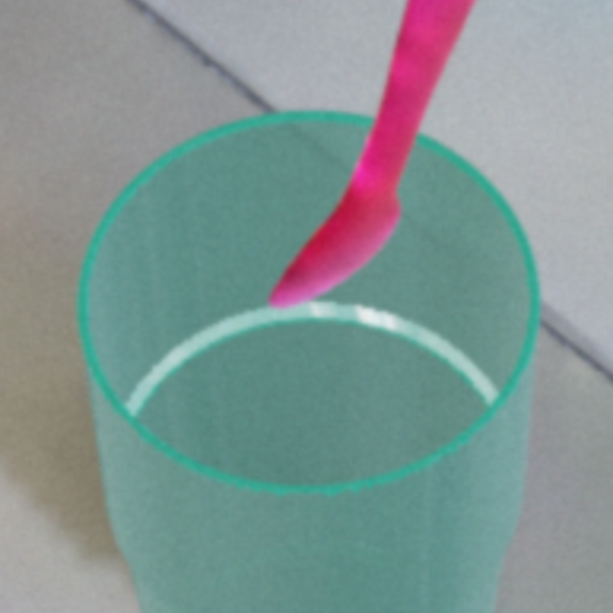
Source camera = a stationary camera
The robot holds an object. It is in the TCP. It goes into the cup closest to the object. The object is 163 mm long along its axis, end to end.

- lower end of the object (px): [307, 294]
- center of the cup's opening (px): [308, 297]
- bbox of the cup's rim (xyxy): [87, 117, 530, 484]
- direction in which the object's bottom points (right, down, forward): [-0.17, 0.44, 0.88]
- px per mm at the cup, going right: 5.4
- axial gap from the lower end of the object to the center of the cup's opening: 1.0 mm
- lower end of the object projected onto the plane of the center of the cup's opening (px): [307, 297]
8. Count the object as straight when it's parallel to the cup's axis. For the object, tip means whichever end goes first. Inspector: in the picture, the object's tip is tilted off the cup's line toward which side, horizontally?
Left
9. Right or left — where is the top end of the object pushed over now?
It is pushed over to the right.
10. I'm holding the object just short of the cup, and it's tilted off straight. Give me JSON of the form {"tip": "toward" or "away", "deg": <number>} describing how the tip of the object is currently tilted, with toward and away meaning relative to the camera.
{"tip": "away", "deg": 7}
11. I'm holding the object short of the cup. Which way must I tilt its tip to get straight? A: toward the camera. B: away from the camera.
A
